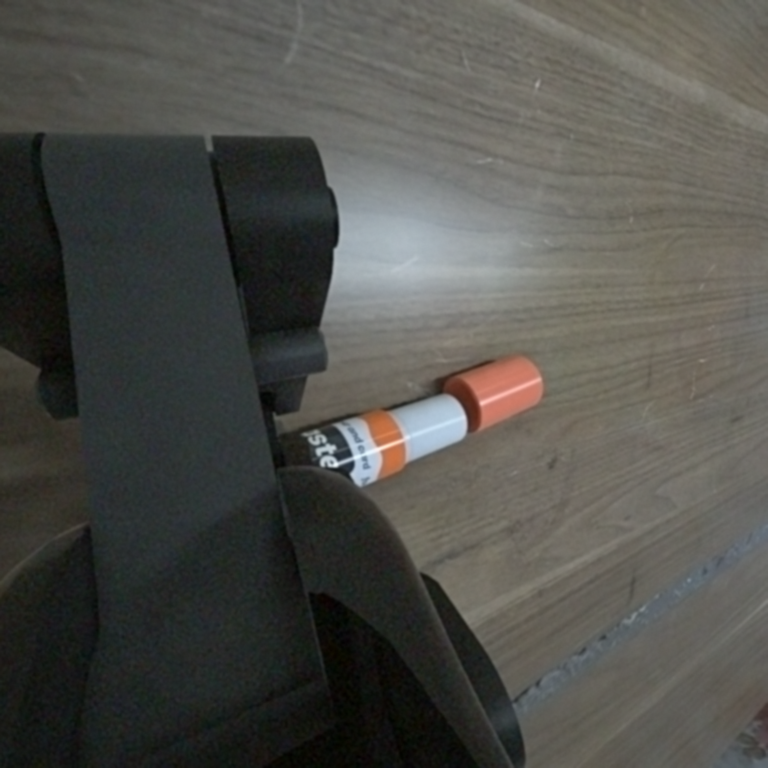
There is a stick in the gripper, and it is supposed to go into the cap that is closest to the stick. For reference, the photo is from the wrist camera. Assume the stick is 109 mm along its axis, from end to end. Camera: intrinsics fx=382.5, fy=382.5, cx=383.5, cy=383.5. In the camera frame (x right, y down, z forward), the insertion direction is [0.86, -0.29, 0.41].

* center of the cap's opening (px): (461, 405)

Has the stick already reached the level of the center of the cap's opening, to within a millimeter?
no

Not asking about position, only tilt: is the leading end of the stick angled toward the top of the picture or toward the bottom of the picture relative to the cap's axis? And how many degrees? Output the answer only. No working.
down, 2°

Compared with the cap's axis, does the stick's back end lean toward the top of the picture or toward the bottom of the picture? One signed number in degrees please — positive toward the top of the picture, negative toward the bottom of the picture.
2
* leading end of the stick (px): (449, 417)
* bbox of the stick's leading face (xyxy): [433, 394, 467, 441]
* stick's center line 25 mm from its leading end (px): (401, 435)
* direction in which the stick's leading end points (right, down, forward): [0.83, -0.23, 0.51]

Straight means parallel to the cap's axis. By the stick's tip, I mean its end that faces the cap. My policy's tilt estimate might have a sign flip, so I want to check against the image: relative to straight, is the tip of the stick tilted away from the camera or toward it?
The tip is tilted away from the camera.

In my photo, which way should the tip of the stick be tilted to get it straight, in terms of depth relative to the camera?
Toward the camera
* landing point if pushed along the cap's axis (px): (460, 412)
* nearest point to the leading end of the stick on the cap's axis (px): (449, 410)
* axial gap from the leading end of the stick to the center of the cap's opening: 6 mm
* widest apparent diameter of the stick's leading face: 49 px
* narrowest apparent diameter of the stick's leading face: 31 px
